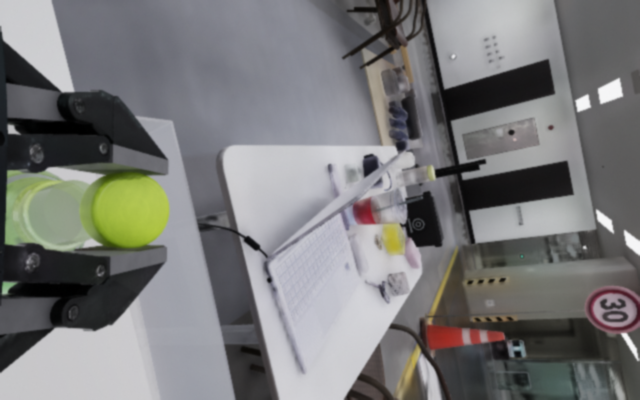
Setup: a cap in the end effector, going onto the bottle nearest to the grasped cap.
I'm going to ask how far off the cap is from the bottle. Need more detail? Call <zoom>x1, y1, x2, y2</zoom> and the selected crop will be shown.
<zoom>0, 120, 190, 310</zoom>
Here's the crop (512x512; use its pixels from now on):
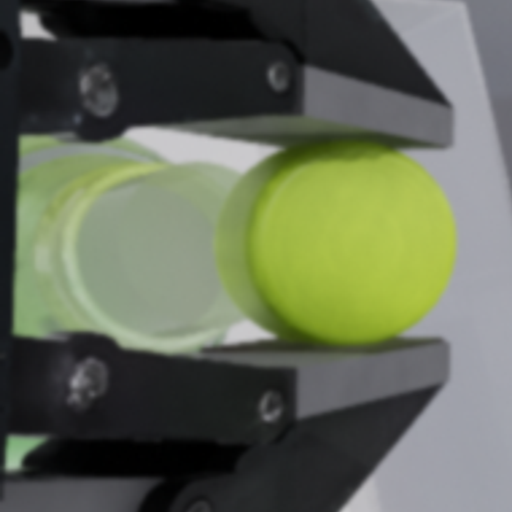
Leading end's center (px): (326, 243)
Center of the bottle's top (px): (210, 244)
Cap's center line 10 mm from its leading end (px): (356, 243)
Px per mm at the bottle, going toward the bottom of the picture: 6.6
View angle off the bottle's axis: 33 degrees
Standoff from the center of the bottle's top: 19 mm
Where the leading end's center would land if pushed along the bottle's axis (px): (247, 263)

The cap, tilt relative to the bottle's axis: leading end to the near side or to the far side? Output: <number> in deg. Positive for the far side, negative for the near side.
+16

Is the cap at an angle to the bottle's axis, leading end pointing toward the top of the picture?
Yes

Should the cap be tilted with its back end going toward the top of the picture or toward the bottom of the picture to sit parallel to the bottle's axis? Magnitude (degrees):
Up, 5 degrees

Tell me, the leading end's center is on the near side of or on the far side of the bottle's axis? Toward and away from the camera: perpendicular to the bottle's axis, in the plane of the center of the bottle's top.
Far side

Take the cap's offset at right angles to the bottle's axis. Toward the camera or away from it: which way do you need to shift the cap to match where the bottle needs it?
Toward
